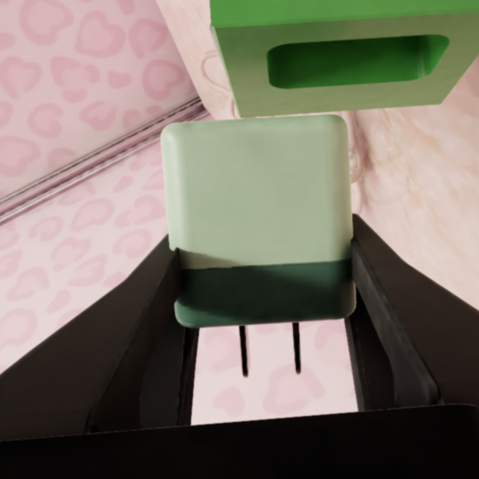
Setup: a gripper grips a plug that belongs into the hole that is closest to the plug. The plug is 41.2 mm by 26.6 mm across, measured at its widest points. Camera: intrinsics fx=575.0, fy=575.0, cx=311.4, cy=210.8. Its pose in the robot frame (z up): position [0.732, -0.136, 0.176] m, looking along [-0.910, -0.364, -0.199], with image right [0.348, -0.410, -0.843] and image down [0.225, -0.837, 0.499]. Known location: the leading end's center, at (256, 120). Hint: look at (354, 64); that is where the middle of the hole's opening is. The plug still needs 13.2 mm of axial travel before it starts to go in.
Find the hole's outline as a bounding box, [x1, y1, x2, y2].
[265, 32, 456, 90]
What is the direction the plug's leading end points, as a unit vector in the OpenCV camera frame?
[-0.05, -0.99, -0.12]
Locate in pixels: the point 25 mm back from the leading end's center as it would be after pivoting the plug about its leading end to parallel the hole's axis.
(264, 226)
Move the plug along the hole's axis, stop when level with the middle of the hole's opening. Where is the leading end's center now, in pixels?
(252, 66)
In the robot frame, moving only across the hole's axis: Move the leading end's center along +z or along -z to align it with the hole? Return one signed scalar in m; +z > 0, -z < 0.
-0.0220
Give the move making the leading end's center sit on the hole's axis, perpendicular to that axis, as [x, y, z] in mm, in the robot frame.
[4.7, -10.1, -22.0]
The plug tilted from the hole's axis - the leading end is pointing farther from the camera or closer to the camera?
Closer
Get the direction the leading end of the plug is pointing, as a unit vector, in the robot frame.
[-0.14, 0.89, -0.43]
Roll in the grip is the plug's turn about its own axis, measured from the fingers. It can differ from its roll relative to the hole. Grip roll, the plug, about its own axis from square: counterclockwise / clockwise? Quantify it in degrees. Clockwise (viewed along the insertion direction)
2 degrees counterclockwise
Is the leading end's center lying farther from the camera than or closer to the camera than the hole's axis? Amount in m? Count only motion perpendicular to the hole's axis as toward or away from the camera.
0.0040 m closer
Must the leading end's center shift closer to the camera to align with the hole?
No
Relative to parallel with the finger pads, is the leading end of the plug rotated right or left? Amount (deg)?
0 degrees
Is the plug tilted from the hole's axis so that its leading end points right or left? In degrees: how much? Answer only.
2 degrees right
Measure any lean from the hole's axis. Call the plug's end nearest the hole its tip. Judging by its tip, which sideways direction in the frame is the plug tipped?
Right
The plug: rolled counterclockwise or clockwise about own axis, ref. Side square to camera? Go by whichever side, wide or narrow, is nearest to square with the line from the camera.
Counterclockwise
